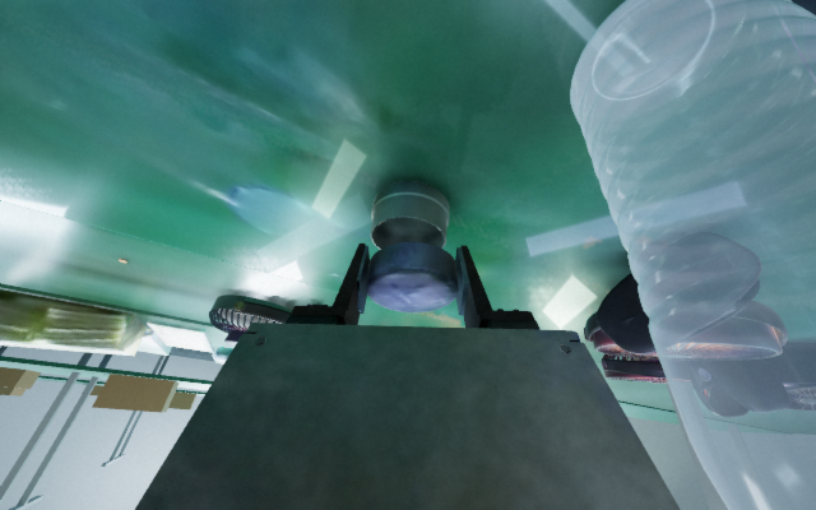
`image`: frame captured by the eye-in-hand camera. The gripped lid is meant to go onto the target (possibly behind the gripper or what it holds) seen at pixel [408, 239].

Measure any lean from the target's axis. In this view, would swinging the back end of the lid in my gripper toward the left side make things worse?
No
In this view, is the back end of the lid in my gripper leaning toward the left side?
No
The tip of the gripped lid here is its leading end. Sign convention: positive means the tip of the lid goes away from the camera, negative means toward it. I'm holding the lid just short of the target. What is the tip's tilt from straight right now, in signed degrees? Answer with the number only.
5
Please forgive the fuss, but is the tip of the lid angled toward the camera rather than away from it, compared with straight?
No
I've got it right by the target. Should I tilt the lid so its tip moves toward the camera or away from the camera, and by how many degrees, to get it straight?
Tip toward the camera, 5°
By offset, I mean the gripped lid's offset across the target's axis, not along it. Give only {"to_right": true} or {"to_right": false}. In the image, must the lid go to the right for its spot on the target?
{"to_right": false}
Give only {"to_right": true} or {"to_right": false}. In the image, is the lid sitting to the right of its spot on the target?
{"to_right": true}
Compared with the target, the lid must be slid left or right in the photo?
Left
